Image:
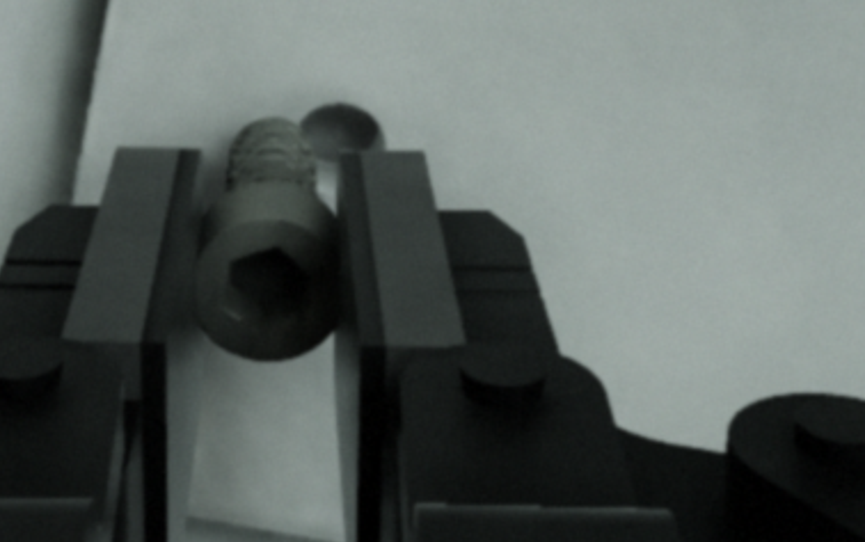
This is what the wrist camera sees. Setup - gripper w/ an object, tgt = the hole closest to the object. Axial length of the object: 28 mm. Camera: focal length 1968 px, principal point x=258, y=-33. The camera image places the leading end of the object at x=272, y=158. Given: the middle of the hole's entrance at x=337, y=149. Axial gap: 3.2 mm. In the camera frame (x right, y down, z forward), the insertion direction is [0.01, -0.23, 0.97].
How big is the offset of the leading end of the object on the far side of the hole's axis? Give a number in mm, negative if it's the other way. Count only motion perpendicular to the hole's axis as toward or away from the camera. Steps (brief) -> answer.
Leading end at x=272, y=158, hole at x=337, y=149
Gap along the axis ≈ 3.2 mm
Pushed straight in, it lands at x=272, y=147
Its miss has a component of 5.8 px to the near side
Scale that way ≈ 10.33 px/mm
Offset = 5.8 / 10.33 = 0.6 mm
=> -0.6
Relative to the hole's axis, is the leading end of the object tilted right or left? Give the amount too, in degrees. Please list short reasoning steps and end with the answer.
Leading end at x=272, y=158
20 mm back along its center line: x=269, y=249
If it were straight, that would be at x=272, y=237
The difference has a component of 3.6 px left
At about 12.37 px/mm, that's 3.6 / 12.37 = 0.3 mm
Its back end leans asin(0.3 / 20) = 1° that way, so its leading end points right
=> right, 1°
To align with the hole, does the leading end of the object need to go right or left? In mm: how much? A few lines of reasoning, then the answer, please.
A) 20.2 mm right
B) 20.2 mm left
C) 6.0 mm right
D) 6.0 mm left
Leading end at x=272, y=158, hole at x=337, y=149
Gap along the axis ≈ 3.2 mm
Pushed straight in, it lands at x=272, y=147
Its miss has a component of 65.1 px left
Scale that way ≈ 10.85 px/mm
Offset = 65.1 / 10.85 = 6.0 mm
=> C
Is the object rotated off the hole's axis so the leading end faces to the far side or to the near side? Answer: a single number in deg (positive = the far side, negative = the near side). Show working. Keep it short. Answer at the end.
If it were straight, the object would be seen about 19° from end-on
It's seen about 22° from end-on
Its back end leans 22 - 19 = 3° to the far side, so its leading end points to the near side
=> -3
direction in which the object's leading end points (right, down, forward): [0.02, -0.28, 0.96]
